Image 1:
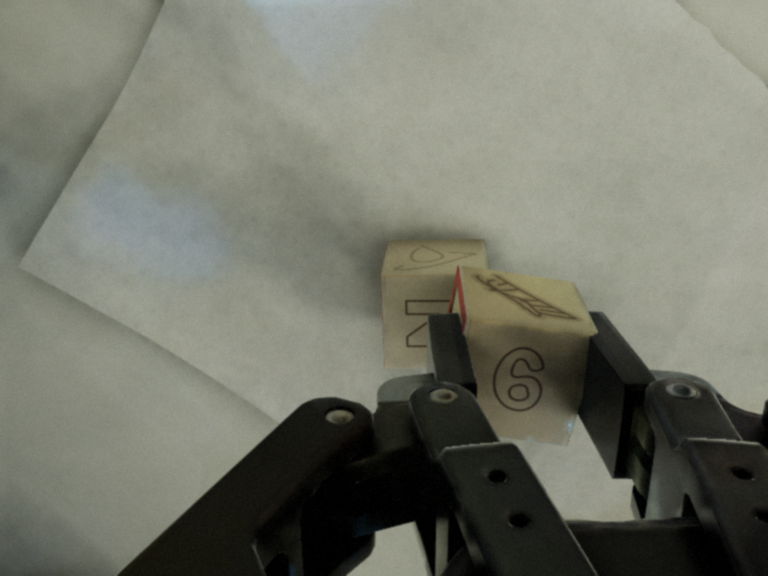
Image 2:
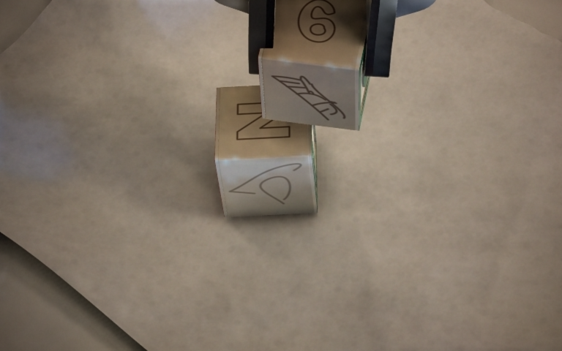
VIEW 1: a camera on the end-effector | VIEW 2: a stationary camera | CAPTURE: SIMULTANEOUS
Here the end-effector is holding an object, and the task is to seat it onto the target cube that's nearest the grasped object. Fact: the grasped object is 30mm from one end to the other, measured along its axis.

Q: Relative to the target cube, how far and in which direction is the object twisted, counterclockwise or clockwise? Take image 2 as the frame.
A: It's twisted 11° clockwise.

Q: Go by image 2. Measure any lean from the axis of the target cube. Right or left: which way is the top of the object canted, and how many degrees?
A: Right, 2 degrees

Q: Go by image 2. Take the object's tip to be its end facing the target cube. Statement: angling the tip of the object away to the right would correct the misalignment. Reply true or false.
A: true

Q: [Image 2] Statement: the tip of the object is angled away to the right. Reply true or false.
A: false

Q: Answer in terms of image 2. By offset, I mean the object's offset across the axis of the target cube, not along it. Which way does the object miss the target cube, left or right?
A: right

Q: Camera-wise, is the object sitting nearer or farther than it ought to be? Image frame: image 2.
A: farther

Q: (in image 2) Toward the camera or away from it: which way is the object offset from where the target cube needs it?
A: Away

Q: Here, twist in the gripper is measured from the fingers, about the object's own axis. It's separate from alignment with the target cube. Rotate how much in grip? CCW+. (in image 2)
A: +9°

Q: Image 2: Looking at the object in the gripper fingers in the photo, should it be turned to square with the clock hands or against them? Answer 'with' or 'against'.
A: against

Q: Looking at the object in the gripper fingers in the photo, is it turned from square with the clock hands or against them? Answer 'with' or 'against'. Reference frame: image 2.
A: with

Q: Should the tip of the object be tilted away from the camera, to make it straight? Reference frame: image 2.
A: No
